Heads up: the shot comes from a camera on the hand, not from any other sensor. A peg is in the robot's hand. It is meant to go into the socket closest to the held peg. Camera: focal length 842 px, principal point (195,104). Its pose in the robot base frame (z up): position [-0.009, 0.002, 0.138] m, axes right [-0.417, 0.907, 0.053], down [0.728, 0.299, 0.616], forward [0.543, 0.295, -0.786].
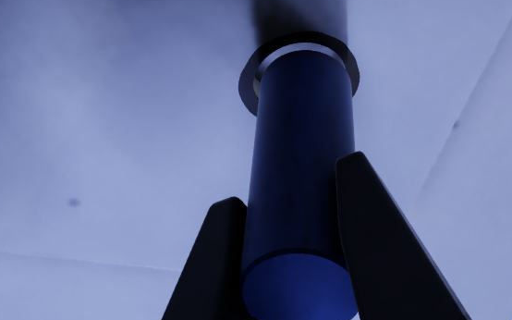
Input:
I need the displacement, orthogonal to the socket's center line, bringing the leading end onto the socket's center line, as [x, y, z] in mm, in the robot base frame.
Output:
[2.1, 0.9, 0.0]
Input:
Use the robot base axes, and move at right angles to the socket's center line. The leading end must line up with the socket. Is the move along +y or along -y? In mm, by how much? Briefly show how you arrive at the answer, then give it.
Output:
Move right ≈ -0.7 mm, along [-0.65, 0.76, 0.00]
Move farther from the camera ≈ 2.2 mm, along [0.76, 0.65, 0.00]
y: -0.7 × 0.76 + 2.2 × 0.65 = 0.9 mm
Answer: 0.9 mm +y
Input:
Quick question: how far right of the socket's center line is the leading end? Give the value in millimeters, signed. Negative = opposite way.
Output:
+0.7
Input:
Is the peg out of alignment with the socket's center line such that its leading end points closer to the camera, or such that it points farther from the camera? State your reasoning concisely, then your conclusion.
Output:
Leading end at (305,87)
30 mm back along its center line: (301,198)
If it were straight, that would be at (336,208)
The difference has a component of 15.9 px closer to the camera
At about 4.73 px/mm, that's 15.9 / 4.73 = 3.4 mm
Its tail end leans asin(3.4 / 30) = 7° that way, so its leading end points farther from the camera
Answer: Farther
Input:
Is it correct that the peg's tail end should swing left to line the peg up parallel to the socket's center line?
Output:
No
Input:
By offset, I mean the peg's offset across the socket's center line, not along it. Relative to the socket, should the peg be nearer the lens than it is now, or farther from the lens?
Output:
Farther
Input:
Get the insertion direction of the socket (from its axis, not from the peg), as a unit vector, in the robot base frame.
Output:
[0.00, 0.00, -1.00]
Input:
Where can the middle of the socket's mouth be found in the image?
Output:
(300,81)
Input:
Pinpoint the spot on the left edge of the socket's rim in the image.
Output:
(254,93)
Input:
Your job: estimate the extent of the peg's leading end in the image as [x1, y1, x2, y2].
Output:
[260, 48, 351, 124]
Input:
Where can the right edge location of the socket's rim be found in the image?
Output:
(346,69)
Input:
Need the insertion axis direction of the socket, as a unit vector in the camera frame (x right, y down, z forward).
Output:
[-0.05, -0.62, 0.79]
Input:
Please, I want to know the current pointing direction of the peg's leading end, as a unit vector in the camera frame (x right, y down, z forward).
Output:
[0.13, -0.56, 0.82]
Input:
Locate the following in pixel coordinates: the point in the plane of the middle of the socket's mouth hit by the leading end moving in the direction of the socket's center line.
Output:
(301,71)
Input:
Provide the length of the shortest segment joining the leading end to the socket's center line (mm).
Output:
2.3
